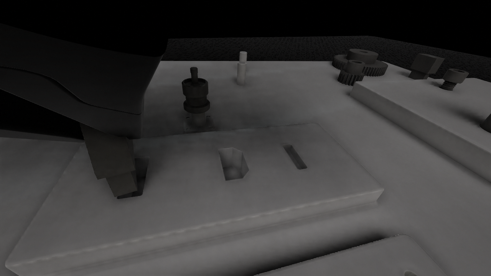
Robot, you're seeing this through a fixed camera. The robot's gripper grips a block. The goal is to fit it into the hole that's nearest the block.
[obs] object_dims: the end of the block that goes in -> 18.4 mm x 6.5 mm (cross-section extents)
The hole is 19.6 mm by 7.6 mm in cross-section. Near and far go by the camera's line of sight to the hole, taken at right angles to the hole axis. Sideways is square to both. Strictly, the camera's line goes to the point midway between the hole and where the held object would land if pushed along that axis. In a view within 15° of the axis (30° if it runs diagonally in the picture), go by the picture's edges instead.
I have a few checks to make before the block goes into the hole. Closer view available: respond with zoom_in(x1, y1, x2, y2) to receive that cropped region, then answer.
zoom_in(80, 110, 200, 230)
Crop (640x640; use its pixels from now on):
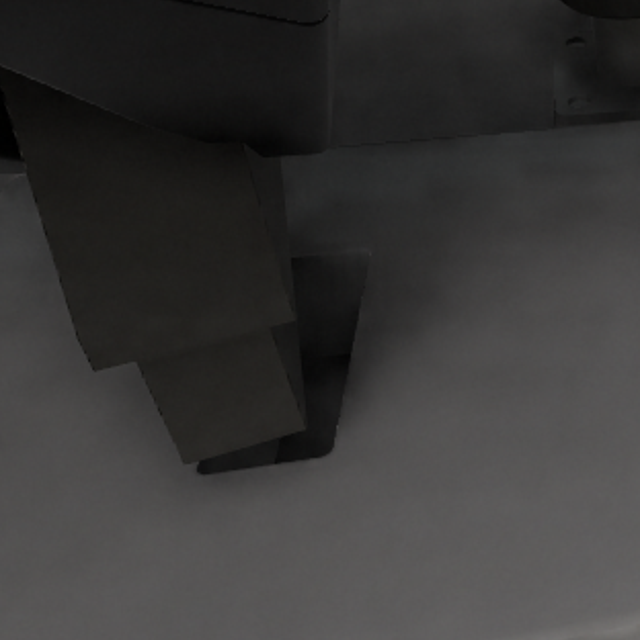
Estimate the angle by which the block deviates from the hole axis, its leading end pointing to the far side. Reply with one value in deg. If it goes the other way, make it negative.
-3
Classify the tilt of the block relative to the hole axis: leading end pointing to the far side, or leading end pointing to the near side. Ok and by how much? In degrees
3° to the near side
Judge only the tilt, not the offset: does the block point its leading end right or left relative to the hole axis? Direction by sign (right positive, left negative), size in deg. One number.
-1
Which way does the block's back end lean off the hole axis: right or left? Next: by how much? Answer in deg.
1° right
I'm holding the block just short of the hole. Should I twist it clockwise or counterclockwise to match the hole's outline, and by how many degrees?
Clockwise, 13 degrees.
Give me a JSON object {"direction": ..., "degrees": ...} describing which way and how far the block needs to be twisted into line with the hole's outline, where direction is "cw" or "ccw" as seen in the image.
{"direction": "cw", "degrees": 13}
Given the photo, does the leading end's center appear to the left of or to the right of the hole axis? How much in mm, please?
3 mm left
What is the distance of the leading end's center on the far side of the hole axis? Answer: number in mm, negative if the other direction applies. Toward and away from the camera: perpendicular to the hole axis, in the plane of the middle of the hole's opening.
0
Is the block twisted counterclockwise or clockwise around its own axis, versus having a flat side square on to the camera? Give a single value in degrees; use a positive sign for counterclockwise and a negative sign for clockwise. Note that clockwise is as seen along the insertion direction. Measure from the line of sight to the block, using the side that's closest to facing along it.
-10
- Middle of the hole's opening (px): (292, 348)
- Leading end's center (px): (243, 348)
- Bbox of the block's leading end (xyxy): [183, 254, 307, 465]
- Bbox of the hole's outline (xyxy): [193, 248, 370, 474]
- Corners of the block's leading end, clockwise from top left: (187, 278), (290, 254), (307, 429), (183, 465)
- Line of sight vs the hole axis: 48°
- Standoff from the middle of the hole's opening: 2 mm
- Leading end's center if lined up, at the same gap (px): (285, 329)
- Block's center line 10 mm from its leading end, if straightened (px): (194, 233)
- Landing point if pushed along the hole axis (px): (250, 366)
